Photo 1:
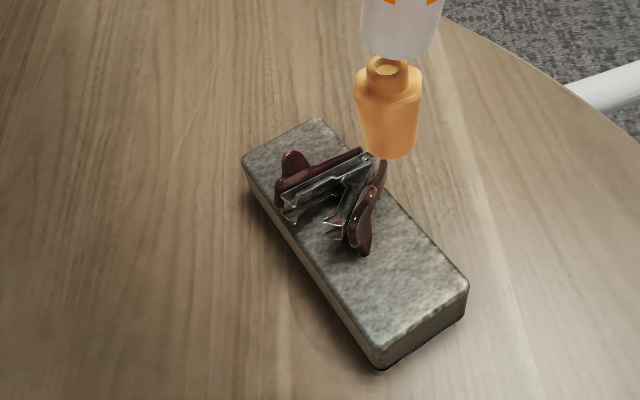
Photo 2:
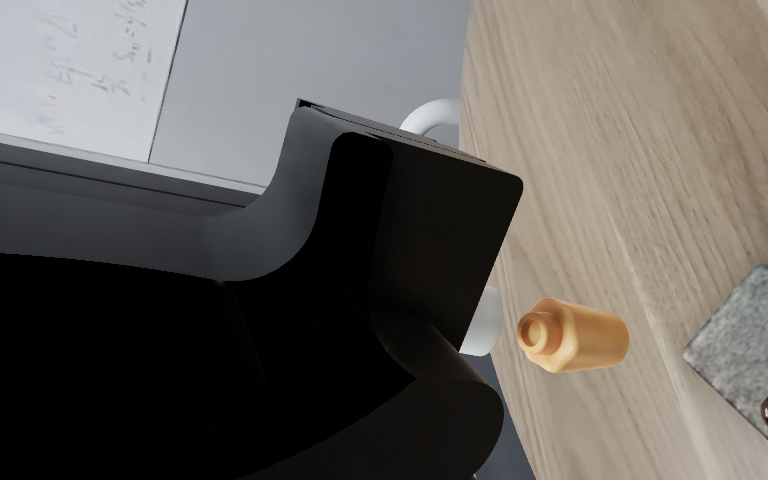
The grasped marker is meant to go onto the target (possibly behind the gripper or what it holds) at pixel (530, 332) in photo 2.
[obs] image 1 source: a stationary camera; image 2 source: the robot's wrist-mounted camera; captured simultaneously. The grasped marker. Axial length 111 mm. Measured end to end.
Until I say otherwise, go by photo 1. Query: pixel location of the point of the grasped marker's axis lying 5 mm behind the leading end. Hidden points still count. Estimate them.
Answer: [399, 16]
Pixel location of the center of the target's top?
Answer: [387, 65]
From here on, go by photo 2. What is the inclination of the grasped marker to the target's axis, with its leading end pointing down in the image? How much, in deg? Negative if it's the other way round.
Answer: 5.8
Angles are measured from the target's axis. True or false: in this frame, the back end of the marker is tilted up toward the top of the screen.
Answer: True
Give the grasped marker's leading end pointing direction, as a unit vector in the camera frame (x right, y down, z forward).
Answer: [0.93, 0.23, 0.30]
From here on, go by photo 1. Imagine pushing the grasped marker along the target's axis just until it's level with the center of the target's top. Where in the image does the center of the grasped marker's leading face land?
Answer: [397, 72]
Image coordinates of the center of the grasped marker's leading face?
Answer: [396, 32]
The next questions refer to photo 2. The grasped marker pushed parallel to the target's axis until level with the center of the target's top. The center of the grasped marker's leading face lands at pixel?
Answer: [521, 324]
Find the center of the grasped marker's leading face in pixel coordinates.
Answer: [484, 321]
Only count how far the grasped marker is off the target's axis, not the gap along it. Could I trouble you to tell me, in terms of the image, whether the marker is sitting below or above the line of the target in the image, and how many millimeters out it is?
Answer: Above, 1.9 mm
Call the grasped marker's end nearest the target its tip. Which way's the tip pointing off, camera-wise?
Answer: Toward the camera.
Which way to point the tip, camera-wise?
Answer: Away from the camera.
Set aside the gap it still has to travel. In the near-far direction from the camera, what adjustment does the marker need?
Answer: Move it nearer the camera.
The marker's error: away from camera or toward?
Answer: Away from the camera.
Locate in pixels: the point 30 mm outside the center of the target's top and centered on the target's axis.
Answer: [434, 325]
